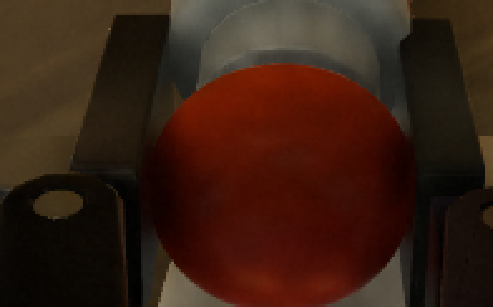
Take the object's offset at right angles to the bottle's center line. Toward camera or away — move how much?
2.4 mm toward the camera.

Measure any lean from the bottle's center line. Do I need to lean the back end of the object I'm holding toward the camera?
No.
